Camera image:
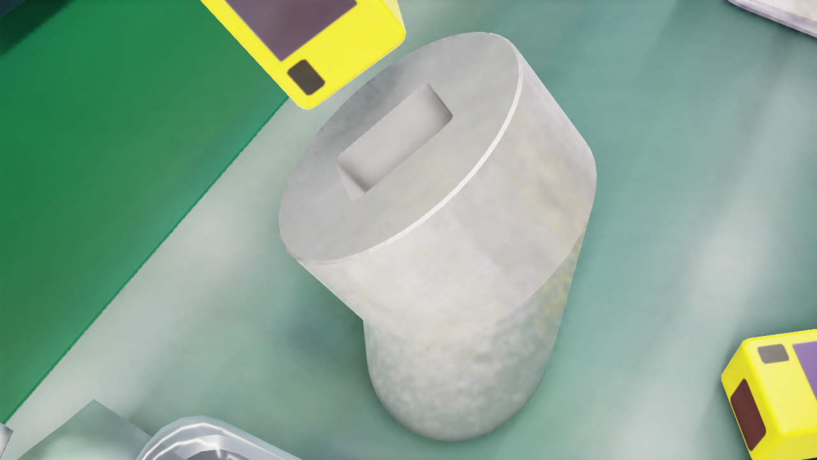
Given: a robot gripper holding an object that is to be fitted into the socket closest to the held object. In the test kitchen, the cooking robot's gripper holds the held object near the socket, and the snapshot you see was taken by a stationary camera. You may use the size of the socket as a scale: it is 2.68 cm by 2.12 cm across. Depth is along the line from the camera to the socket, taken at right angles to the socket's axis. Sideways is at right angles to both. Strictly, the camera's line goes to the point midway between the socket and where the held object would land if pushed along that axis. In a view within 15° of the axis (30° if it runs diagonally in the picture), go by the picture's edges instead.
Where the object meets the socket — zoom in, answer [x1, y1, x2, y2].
[210, 0, 560, 350]
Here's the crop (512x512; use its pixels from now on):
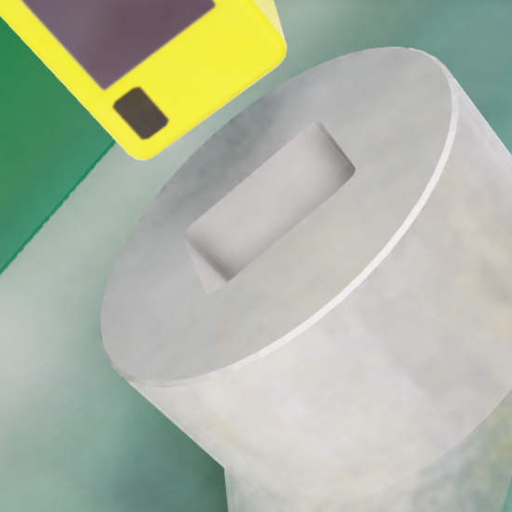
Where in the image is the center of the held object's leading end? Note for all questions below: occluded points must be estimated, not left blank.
(211, 84)
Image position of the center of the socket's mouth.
(265, 204)
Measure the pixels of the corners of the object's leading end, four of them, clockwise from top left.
(138, 107), (278, 2), (294, 58), (141, 170)
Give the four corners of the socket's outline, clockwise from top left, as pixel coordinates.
(181, 233), (317, 117), (359, 172), (208, 298)
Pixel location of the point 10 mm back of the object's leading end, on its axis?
(165, 29)
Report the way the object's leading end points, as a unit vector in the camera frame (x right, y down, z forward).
[0.58, 0.63, 0.52]
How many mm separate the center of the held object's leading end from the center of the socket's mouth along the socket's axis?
17.6 mm
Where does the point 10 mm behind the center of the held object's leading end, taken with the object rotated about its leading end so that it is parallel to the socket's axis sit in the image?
(164, 31)
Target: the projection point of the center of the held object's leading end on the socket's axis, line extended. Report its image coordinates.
(186, 119)
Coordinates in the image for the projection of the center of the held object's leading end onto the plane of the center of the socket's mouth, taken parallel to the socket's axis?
(287, 170)
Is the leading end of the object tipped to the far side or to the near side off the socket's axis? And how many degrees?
Near side, 1 degree
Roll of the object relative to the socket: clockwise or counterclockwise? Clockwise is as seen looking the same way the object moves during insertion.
Clockwise
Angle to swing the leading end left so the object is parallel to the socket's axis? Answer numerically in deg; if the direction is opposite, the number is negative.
-1
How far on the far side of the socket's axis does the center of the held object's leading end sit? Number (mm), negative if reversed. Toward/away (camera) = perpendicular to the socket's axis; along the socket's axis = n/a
3.1
